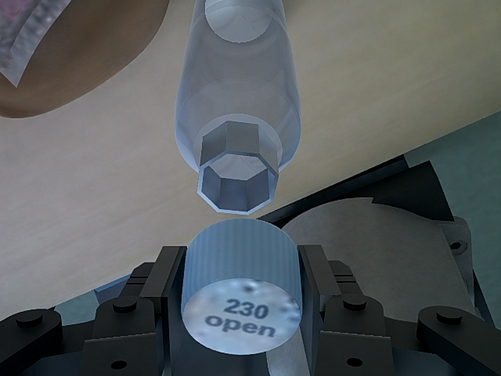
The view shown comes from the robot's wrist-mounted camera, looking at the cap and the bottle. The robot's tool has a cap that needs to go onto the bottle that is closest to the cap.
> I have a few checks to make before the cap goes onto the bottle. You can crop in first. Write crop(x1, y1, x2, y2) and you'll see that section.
crop(60, 80, 350, 370)
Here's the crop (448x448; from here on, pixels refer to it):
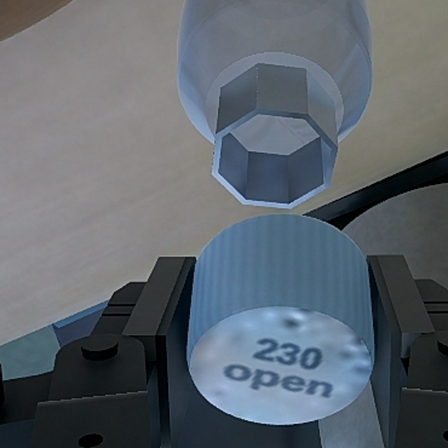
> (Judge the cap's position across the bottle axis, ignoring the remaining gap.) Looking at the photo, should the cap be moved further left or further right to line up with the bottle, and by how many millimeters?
Further left, 1.6 mm
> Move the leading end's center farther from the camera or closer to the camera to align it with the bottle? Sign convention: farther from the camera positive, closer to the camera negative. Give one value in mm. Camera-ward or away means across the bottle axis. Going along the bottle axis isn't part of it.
-5.1
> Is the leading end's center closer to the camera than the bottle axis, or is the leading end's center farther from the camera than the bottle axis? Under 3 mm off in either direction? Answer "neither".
farther
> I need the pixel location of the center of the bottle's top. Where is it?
(274, 161)
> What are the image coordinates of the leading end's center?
(281, 277)
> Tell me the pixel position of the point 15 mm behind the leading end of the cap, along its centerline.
(281, 337)
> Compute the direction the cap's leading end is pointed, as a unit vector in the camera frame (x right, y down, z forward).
[0.00, -0.60, 0.80]
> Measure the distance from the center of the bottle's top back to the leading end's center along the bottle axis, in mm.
30.4
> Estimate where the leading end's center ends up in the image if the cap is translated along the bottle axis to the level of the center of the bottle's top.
(281, 179)
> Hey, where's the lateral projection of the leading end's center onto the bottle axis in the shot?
(273, 259)
